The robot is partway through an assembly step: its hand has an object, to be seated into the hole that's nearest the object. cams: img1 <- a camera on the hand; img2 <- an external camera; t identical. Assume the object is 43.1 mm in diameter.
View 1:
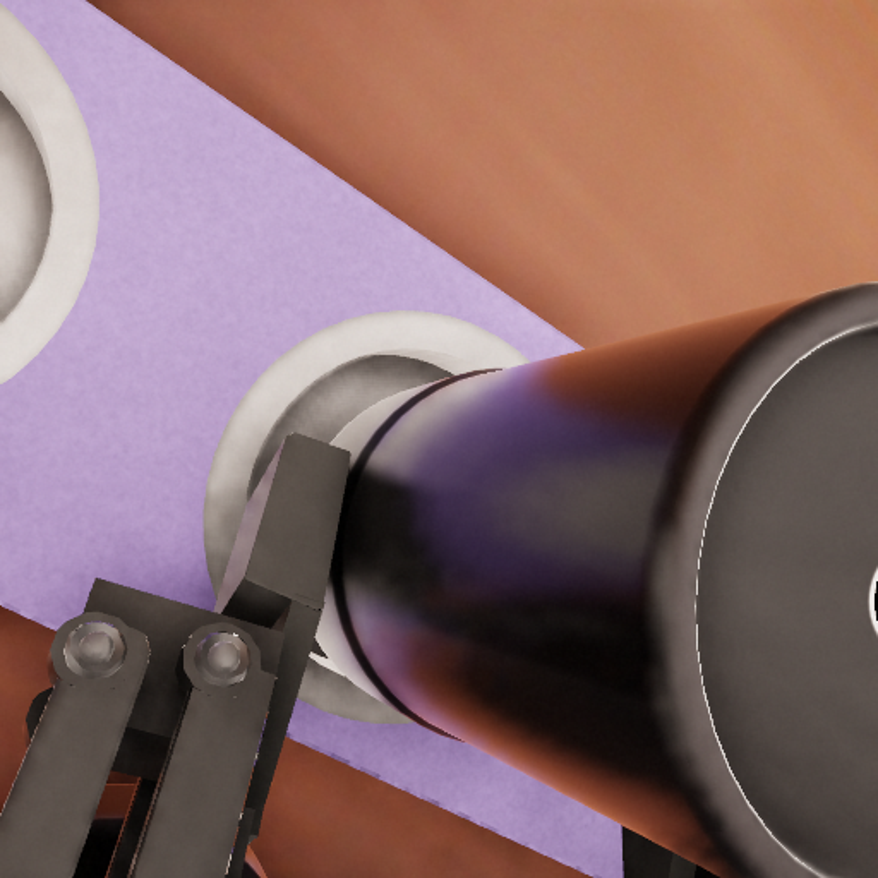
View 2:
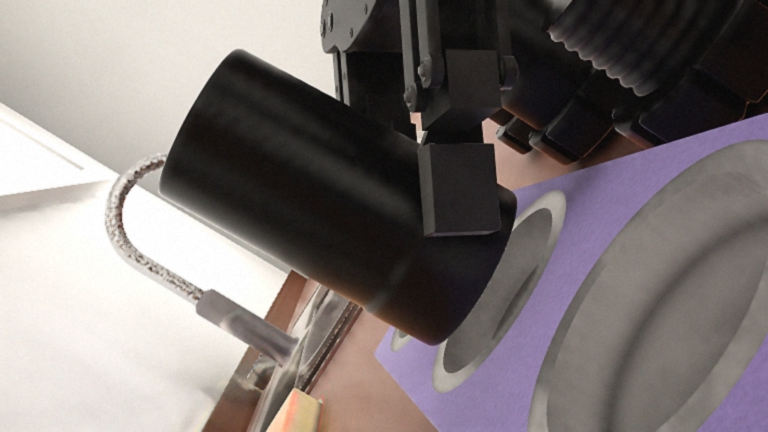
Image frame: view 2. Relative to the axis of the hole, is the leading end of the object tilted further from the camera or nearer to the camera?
Further
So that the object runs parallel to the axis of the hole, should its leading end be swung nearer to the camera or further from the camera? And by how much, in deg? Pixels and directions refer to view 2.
Nearer, 2.1°
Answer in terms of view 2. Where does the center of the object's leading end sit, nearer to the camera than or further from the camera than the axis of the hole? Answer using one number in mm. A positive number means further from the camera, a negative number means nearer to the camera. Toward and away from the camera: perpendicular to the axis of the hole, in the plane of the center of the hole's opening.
4.4
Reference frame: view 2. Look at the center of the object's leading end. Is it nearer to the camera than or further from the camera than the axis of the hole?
Further
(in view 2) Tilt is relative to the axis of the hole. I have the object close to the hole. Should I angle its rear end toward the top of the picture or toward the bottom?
Top
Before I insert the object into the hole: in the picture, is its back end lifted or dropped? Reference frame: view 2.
Dropped
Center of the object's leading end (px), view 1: x=451, y=547
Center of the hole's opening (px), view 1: x=413, y=517
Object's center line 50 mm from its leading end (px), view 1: x=682, y=574
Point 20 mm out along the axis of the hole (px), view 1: x=472, y=531
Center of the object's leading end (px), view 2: x=471, y=268
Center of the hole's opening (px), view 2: x=495, y=289
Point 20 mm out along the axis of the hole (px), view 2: x=425, y=246
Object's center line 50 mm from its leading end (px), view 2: x=292, y=171
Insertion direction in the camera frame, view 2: [0.85, 0.53, 0.07]
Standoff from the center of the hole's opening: 6.8 mm
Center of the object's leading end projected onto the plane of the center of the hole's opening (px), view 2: x=493, y=282
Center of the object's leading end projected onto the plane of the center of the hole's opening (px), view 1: x=432, y=541
